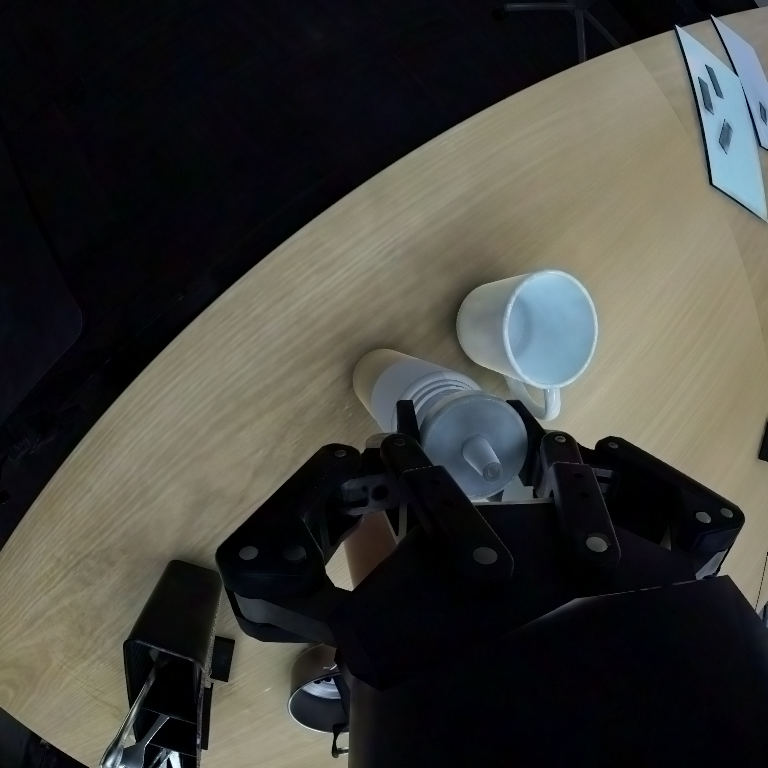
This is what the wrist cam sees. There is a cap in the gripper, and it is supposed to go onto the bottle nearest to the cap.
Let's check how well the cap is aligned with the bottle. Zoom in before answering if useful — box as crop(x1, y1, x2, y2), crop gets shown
crop(350, 290, 580, 520)
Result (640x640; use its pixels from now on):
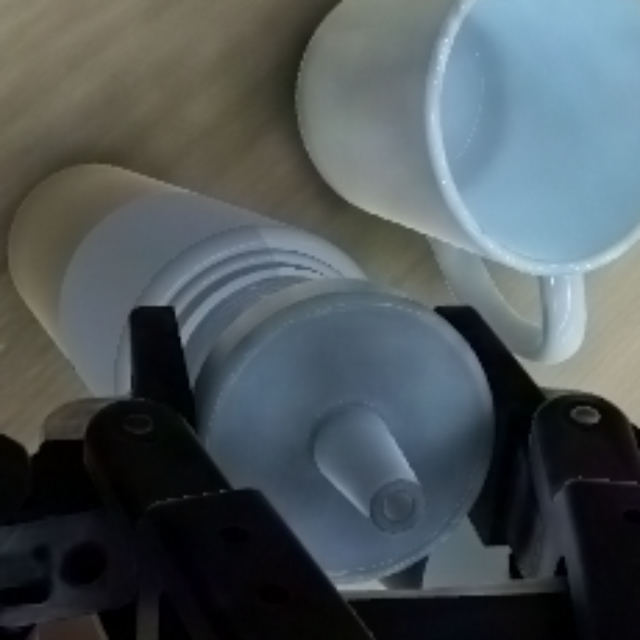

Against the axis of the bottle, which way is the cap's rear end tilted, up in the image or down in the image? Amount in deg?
up, 2 deg

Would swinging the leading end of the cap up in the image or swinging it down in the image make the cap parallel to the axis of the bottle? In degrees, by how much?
up, 2 deg

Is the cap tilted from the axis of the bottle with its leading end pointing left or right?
right

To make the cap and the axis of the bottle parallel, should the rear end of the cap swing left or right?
right

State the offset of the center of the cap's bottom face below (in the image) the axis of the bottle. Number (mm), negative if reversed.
-1.9

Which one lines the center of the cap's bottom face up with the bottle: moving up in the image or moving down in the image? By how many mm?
down, 1.9 mm

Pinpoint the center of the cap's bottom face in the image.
(333, 422)

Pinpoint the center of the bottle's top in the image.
(291, 395)

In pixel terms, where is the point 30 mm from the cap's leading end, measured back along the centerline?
(390, 495)

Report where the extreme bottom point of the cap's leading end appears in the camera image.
(325, 559)

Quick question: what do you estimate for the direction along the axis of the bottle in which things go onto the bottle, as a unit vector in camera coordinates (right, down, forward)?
[-0.21, -0.16, 0.96]

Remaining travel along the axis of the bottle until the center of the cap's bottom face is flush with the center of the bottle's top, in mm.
19.9 mm

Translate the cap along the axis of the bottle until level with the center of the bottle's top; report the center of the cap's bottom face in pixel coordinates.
(280, 384)

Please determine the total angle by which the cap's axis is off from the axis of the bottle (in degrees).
12 deg
